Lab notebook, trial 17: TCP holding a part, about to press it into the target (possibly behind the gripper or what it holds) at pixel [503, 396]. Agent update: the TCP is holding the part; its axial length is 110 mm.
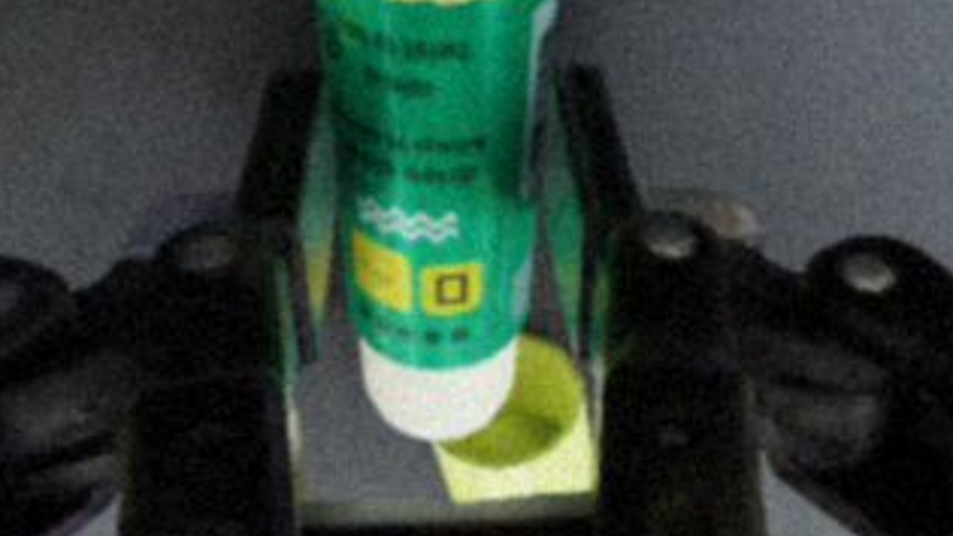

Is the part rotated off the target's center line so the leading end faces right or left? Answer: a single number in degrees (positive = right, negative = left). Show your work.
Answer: Leading end at (439, 383)
50 mm back along its center line: (438, 190)
If it were straight, that would be at (380, 192)
The difference has a component of 57.2 px right
At about 6.76 px/mm, that's 57.2 / 6.76 = 8.5 mm
Its tail end leans asin(8.5 / 50) = 10° that way, so its leading end points left
Final answer: -10
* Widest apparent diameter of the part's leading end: 136 px
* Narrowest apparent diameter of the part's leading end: 112 px
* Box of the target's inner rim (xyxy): [432, 338, 574, 461]
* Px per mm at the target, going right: 5.3
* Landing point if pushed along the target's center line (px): (447, 409)
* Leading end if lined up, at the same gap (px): (496, 370)
